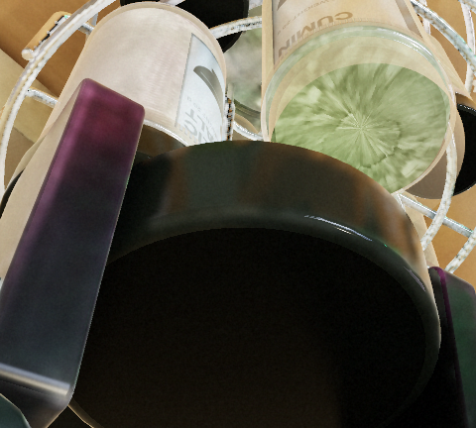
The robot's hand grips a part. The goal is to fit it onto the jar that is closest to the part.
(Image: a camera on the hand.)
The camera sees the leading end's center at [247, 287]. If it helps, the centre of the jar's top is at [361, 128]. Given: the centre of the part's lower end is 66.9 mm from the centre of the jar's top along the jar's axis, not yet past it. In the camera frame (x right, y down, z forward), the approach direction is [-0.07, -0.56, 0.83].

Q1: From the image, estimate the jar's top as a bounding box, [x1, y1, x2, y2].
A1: [274, 45, 446, 201]
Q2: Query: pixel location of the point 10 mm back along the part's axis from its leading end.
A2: [246, 348]
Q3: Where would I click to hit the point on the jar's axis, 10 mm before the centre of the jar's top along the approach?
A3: [366, 151]
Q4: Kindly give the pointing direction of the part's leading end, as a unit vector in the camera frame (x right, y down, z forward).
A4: [-0.07, -0.64, 0.77]
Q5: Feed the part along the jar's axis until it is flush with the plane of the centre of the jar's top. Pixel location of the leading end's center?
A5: [254, 76]
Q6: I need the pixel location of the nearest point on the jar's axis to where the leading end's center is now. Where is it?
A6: [413, 350]
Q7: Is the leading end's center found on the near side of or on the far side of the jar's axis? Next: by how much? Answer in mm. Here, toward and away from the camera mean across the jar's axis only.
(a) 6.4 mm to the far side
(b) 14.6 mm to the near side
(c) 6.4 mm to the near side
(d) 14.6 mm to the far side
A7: b
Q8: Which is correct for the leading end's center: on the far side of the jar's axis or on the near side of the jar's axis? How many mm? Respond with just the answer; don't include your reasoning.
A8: 14.6 mm to the near side
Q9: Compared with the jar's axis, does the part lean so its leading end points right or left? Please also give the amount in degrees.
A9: 1° right
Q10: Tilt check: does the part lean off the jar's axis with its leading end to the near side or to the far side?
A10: Near side
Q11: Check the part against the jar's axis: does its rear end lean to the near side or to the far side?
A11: Far side
